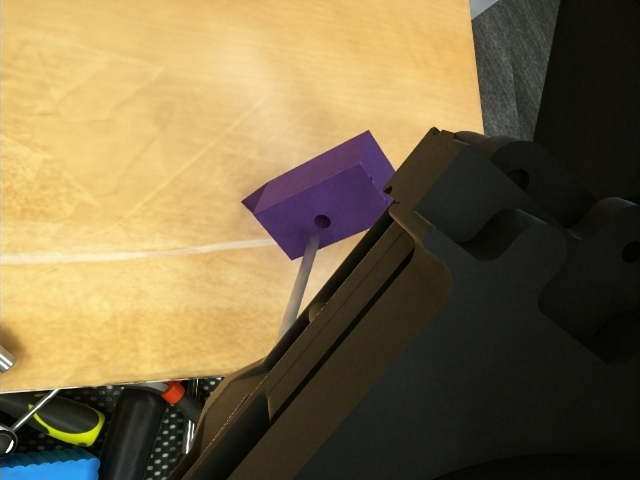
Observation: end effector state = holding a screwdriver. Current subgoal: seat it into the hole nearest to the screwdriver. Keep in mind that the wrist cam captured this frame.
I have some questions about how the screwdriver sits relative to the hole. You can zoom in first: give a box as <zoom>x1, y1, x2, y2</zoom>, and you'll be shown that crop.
<zoom>270, 190, 370, 290</zoom>
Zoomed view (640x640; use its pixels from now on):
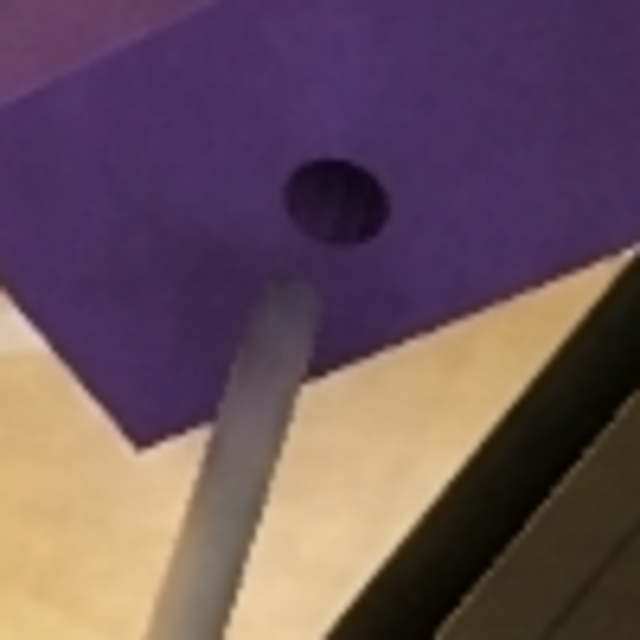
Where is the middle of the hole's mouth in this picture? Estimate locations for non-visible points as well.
[336, 202]
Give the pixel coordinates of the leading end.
[292, 298]
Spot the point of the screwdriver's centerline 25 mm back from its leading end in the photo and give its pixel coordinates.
[218, 535]
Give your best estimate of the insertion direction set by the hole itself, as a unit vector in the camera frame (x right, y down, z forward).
[0.19, -0.62, 0.76]
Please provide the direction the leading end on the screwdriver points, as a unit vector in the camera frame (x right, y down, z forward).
[0.18, -0.60, 0.78]
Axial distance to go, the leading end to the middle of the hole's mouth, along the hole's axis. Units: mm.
3.0 mm
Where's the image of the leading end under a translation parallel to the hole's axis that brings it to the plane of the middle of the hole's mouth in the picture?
[300, 271]
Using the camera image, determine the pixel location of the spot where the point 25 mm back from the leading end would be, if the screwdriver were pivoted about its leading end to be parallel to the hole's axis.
[214, 542]
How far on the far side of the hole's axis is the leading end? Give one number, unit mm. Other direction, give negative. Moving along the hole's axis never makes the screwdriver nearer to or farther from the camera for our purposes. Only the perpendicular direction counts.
6.8
